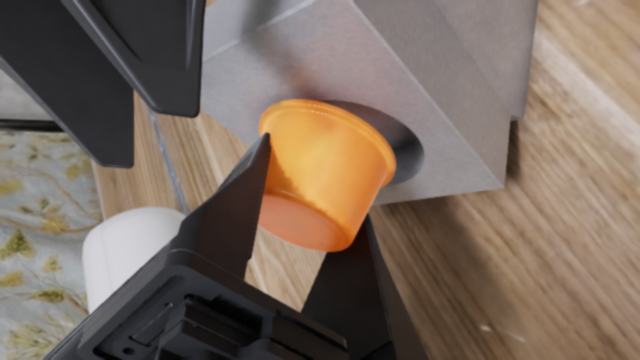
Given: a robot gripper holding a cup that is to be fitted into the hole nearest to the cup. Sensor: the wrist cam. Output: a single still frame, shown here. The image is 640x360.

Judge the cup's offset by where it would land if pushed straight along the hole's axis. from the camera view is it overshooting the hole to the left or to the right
to the left

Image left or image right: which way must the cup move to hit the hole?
Image right

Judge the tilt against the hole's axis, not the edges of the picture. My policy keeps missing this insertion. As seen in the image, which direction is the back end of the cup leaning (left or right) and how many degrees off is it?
Left, 6 degrees

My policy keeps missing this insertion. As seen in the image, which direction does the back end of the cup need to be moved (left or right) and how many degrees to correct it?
Right, 6 degrees

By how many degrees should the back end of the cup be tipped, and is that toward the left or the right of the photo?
6°, toward the right.

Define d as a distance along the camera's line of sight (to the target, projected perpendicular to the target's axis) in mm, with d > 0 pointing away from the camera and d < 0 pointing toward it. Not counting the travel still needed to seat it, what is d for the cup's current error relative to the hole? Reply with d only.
-1.6

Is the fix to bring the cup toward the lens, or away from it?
Away from the lens, 1.6 mm.
